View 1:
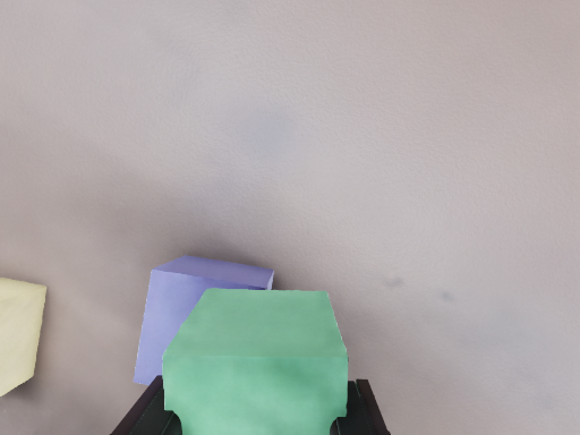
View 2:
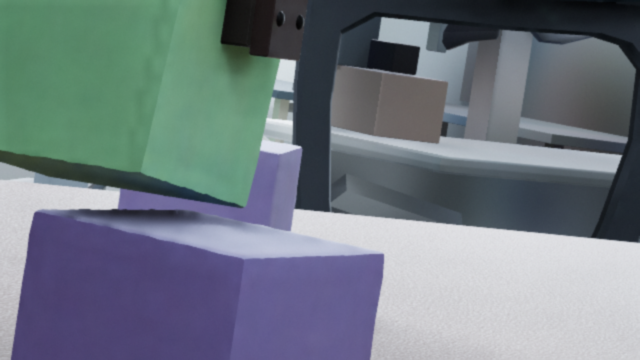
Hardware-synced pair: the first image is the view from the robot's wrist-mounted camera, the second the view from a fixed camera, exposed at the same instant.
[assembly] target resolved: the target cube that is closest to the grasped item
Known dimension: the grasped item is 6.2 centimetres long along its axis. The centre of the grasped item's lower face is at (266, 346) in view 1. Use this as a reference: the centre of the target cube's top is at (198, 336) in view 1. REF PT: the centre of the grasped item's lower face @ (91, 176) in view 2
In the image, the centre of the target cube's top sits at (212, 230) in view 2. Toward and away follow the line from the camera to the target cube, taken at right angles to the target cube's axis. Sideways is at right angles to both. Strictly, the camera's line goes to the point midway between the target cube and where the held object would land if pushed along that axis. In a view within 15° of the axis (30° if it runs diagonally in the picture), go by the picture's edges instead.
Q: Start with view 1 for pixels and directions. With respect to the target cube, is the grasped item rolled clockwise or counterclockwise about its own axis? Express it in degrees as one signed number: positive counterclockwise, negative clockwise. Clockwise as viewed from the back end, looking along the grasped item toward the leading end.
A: 9
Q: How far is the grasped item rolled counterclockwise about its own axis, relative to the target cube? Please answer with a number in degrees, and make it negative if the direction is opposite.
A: 9
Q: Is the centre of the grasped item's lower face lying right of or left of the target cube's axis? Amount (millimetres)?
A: 32.2 mm right
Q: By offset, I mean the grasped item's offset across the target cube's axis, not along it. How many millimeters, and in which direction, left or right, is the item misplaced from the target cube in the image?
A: 32.2 mm, right
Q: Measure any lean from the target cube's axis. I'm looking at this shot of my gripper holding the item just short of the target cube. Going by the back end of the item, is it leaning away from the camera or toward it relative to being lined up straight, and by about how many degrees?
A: Away from the camera, 7°
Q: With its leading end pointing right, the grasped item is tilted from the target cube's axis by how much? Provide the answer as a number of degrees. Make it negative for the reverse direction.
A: -5
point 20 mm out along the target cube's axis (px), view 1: (187, 350)
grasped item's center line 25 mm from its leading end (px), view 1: (263, 375)
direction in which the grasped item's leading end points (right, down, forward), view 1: [0.00, -0.18, 0.98]
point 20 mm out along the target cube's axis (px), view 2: (225, 144)
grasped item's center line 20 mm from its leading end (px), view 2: (107, 94)
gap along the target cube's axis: 6.7 mm
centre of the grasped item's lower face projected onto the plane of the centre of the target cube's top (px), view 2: (87, 204)
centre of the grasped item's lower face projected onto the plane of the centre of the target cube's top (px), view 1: (267, 341)
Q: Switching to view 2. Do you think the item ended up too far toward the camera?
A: No
